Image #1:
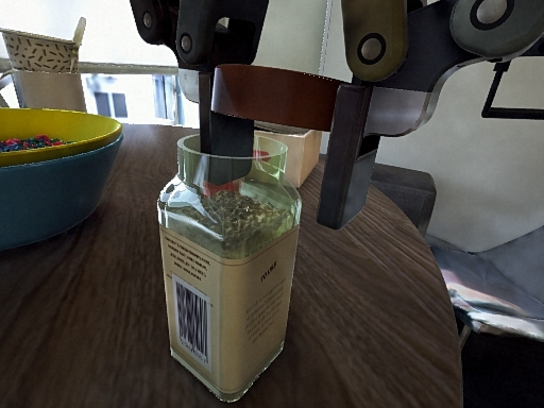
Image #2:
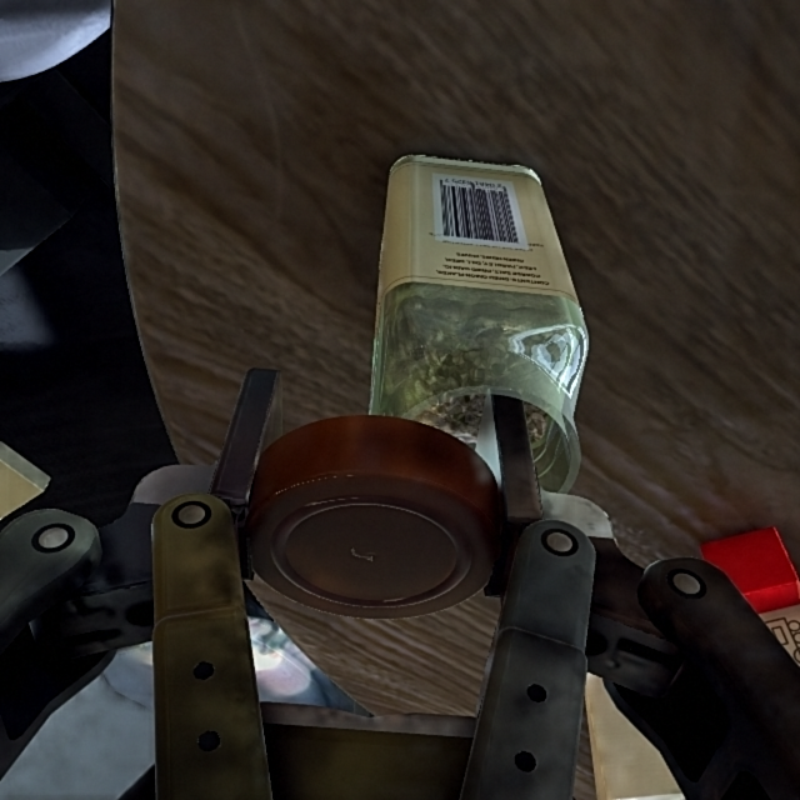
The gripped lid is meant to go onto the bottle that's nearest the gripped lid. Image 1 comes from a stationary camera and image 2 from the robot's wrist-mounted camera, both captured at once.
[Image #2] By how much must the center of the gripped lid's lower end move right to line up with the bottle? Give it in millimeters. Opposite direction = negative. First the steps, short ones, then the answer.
Leading end at [374, 499], bottle at [479, 465]
Gap along the axis ≈ 10.5 mm
Pushed straight on, it lands at [377, 459]
Its miss has a component of 102.8 px left
Scale that way ≈ 5.21 px/mm
Offset = 102.8 / 5.21 = 19.7 mm
So: 19.7
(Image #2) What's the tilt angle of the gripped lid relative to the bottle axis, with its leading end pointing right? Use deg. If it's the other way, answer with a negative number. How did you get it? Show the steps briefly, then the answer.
Leading end at [374, 499]
10 mm back along its center line: [372, 545]
If it were straight, that would be at [372, 540]
The difference has a component of 1.0 px left
At about 5.81 px/mm, that's 1.0 / 5.81 = 0.2 mm
Its back end leans asin(0.2 / 10) = 1° that way, so its leading end points right
So: 1
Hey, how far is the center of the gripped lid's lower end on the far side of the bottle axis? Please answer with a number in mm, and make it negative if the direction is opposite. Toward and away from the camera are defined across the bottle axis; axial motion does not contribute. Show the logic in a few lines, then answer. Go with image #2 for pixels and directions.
Image #2: leading end at [374, 499], bottle at [479, 465]
Image #1: leading end at [283, 121], bottle at [233, 143]
Let g be the gap along the axis, d the offset away from image #2's camera, and s the offset to the right in image #2
s ≈ -19.7 mm
In image #2 it looks 4.4 mm out along the axis: 0.68 g + 0.73 d + 0.07 s = 4.4
In image #1 it looks 7.3 mm out along the axis: 0.97 g + 0.19 d + 0.13 s = 7.3
Solving: g = 10.5 mm, d = -1.9 mm
So: -1.9
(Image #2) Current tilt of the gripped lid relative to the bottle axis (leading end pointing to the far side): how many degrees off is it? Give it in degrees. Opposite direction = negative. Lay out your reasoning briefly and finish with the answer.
If it were straight, the gripped lid would be seen about 45° from end-on
It's seen about 53° from end-on
Its back end leans 53 - 45 = 8° to the far side, so its leading end points to the near side
So: -8
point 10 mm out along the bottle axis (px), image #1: [234, 114]
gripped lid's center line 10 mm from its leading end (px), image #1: [289, 87]
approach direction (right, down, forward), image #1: [-0.08, 0.91, 0.41]
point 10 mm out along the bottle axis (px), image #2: [483, 502]
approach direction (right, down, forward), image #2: [0.01, -0.62, 0.79]
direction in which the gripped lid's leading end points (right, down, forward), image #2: [0.03, -0.72, 0.70]
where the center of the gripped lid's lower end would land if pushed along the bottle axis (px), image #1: [280, 155]
